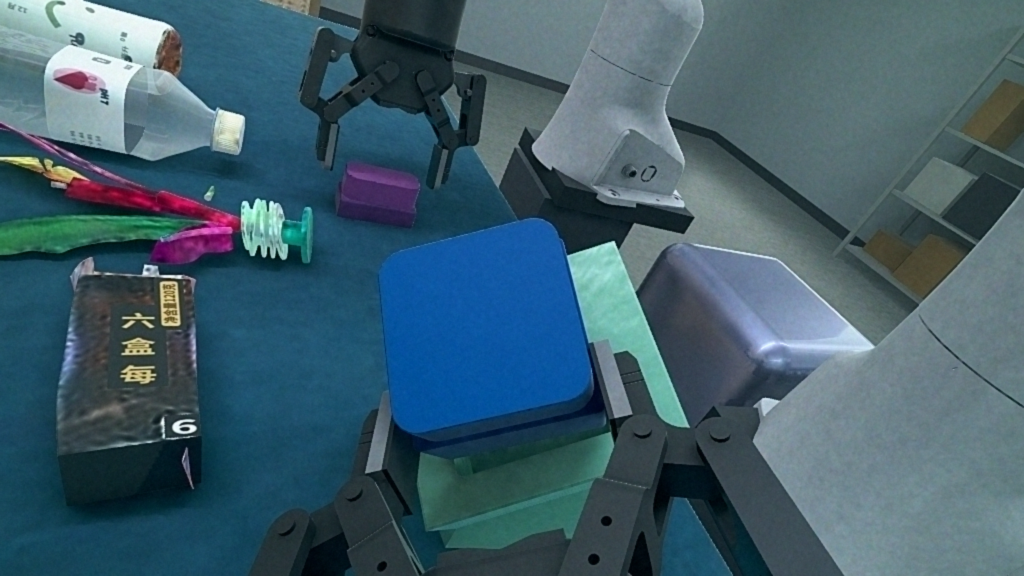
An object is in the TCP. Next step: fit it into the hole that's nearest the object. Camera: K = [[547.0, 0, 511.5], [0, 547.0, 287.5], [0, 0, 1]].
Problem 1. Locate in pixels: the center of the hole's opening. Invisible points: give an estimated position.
(515, 374)
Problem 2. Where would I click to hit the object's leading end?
(510, 364)
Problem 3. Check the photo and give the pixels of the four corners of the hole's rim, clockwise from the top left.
(424, 327), (567, 282), (618, 429), (458, 478)
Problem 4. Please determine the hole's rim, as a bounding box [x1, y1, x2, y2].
[424, 282, 618, 478]
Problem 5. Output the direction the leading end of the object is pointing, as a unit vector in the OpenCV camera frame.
[0.17, 0.36, 0.92]
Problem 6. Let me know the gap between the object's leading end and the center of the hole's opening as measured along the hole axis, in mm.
7
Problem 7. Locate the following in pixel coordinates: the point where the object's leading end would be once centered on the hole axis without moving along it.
(513, 371)
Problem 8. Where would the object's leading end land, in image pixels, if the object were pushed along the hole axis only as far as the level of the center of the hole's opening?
(512, 368)
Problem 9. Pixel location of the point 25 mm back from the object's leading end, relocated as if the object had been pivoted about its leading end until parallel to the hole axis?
(499, 347)
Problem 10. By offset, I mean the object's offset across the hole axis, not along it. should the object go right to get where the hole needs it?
yes
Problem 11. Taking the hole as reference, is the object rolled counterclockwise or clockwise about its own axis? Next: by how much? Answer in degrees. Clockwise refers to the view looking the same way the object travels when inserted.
4.9° clockwise
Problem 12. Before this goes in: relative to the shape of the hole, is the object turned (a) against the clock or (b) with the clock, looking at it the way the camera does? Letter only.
b
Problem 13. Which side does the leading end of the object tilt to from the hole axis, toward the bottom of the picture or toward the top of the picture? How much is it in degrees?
1.1° up
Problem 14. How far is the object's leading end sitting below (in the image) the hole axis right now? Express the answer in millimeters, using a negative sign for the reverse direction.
-3
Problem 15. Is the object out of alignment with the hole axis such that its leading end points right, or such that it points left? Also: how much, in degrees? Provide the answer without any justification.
0.9° right
